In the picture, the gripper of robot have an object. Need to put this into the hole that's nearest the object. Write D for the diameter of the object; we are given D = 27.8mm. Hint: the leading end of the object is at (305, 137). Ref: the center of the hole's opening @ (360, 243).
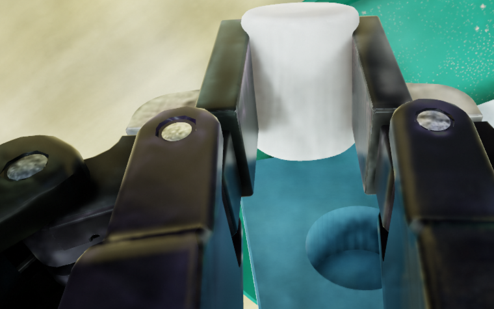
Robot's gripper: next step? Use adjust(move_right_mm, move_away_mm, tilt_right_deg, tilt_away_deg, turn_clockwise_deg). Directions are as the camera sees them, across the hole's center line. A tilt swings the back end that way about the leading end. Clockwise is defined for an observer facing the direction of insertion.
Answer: adjust(14.8, -6.3, 0, -5, 0)
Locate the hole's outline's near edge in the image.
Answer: (364, 290)
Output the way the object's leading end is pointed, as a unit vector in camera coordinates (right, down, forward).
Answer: [0.04, 0.91, 0.42]
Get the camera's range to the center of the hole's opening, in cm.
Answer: 11.8 cm
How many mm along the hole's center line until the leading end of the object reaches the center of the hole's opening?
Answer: 31.1 mm
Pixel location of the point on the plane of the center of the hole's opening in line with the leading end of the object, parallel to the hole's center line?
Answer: (309, 226)
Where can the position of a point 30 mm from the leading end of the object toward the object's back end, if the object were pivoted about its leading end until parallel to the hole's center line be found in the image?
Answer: (299, 22)
